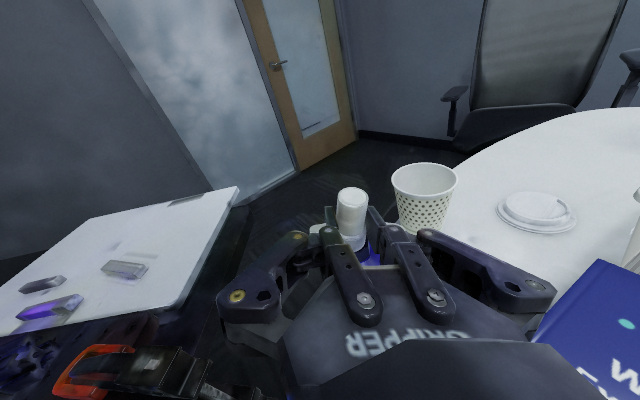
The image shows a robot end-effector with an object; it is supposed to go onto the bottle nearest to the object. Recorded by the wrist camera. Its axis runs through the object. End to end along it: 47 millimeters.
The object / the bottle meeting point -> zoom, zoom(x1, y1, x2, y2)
zoom(280, 180, 380, 280)
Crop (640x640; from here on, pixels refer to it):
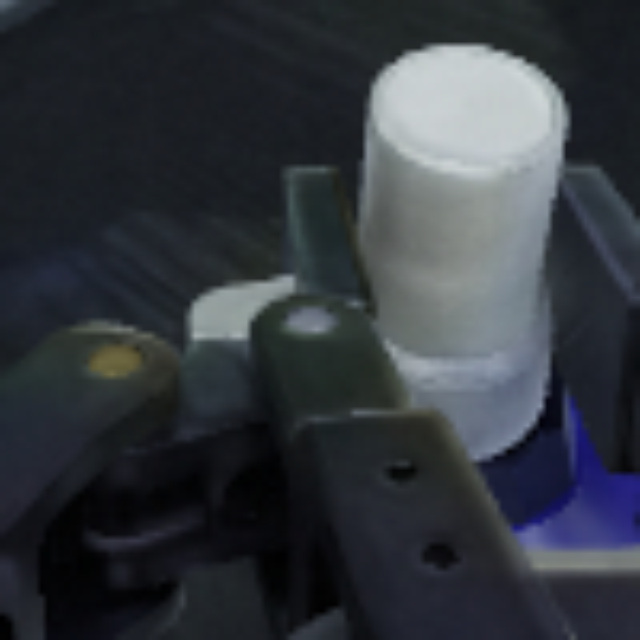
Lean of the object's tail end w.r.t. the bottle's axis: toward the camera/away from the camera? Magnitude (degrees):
Toward, 8 deg
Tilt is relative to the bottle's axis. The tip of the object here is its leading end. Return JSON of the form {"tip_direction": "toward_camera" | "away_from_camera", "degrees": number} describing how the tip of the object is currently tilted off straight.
{"tip_direction": "away_from_camera", "degrees": 8}
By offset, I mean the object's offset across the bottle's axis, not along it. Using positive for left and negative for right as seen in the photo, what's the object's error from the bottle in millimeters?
+5.3 mm
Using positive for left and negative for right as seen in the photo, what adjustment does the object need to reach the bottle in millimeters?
-5.3 mm
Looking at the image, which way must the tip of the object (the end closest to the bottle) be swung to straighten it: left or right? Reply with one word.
right
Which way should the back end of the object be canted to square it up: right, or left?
It should be canted left.
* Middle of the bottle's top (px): x=481, y=401
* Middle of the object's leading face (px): x=433, y=373
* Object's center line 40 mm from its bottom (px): x=462, y=150
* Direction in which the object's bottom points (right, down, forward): [0.00, 0.75, 0.67]
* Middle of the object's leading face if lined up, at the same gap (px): x=474, y=370
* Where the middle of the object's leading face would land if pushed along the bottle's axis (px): x=440, y=404
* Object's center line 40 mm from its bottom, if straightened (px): x=374, y=132
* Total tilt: 15 deg
